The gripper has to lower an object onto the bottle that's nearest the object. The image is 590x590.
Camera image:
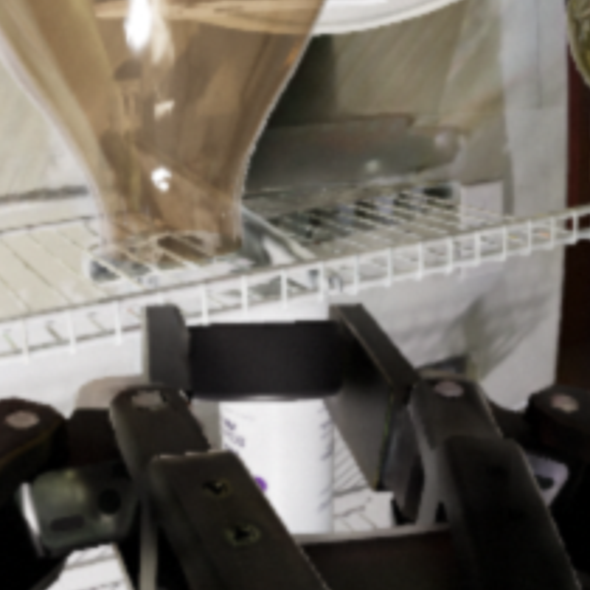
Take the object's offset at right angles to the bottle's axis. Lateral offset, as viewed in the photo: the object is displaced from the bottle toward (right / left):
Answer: Right

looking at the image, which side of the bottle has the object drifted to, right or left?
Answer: right

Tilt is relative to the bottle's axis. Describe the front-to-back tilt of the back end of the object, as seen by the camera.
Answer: Leaning toward the camera

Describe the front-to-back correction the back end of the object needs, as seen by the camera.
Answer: Leaning away from the camera

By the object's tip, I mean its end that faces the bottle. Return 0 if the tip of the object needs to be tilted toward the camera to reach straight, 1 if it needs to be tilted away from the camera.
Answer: 0
